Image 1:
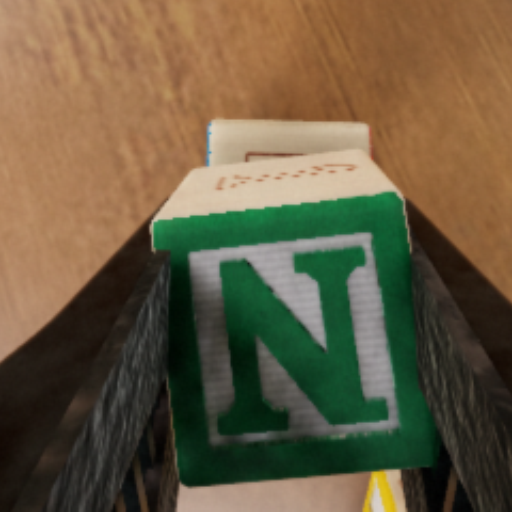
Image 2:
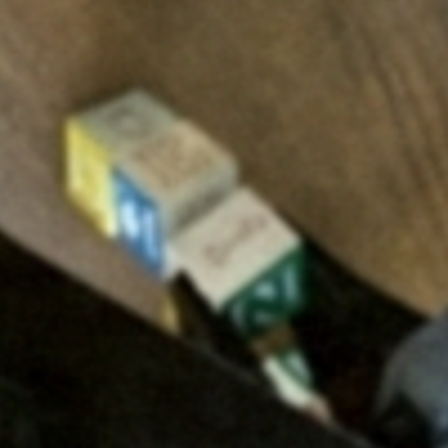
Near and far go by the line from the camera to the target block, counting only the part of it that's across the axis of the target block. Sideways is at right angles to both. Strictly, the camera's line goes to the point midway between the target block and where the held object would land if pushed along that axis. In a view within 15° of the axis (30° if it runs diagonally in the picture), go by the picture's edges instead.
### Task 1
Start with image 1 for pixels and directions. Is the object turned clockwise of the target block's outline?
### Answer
No.
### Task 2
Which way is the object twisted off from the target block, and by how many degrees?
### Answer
Counterclockwise, 8°
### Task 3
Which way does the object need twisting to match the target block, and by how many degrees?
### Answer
Clockwise, 8°
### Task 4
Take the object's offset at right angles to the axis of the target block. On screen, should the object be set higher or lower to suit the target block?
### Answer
higher
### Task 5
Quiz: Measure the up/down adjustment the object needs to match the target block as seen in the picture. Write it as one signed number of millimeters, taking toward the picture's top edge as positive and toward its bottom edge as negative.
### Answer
+6 mm
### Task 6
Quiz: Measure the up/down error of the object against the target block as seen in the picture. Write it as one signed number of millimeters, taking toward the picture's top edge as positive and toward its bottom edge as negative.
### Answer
-6 mm
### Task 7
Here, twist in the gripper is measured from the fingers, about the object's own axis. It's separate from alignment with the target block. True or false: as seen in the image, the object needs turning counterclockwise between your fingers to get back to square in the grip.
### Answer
False
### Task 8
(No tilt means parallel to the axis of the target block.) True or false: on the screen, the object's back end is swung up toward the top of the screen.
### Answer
False
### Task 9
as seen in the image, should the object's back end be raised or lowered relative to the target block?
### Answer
it should be raised.
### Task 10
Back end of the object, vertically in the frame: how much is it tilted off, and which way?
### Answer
7°, down
